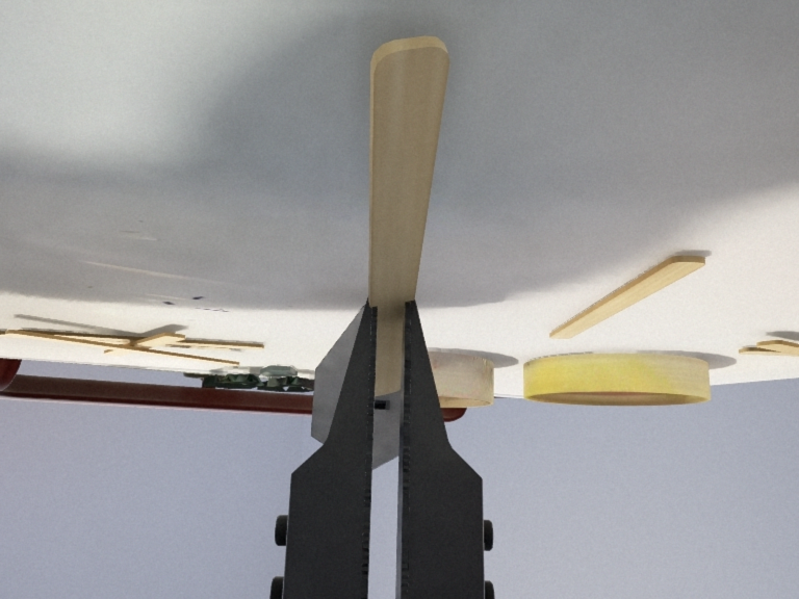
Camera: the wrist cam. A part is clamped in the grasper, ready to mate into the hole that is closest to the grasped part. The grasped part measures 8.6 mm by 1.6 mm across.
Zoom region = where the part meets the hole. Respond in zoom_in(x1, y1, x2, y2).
zoom_in(340, 340, 450, 450)
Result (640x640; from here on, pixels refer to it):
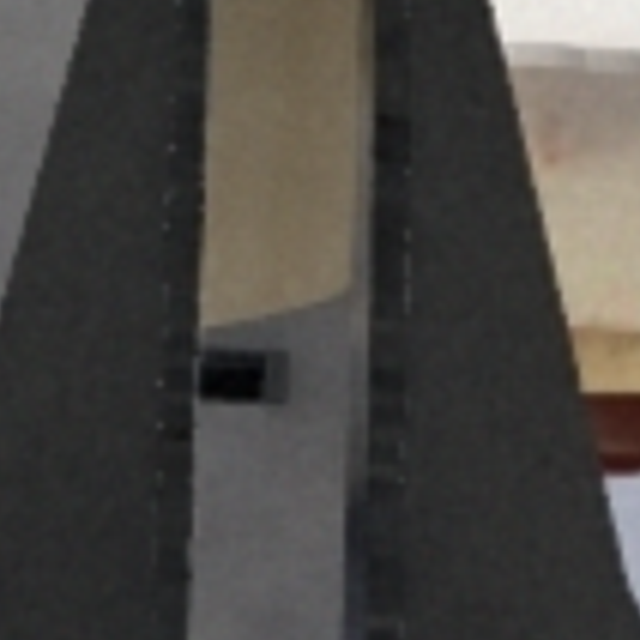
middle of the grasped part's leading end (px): (256, 299)
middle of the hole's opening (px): (177, 373)
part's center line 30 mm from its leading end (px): (276, 40)
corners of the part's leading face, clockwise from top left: (165, 301), (338, 263), (346, 297), (173, 335)
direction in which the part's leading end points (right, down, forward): [-0.05, 0.46, 0.89]
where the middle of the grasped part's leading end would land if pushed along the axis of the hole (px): (248, 339)
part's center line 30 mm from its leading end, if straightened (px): (269, 232)

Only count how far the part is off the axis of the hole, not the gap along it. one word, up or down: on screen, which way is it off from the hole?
up

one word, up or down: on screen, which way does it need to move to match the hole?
down

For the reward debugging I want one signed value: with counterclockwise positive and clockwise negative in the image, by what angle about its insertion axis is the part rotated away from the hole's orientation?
15°

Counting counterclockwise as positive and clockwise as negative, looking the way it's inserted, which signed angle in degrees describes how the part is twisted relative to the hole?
15°

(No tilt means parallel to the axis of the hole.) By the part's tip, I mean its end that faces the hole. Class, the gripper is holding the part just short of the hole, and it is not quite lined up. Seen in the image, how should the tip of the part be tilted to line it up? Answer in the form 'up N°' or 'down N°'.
up 14°

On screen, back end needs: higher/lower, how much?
Lower, 14°
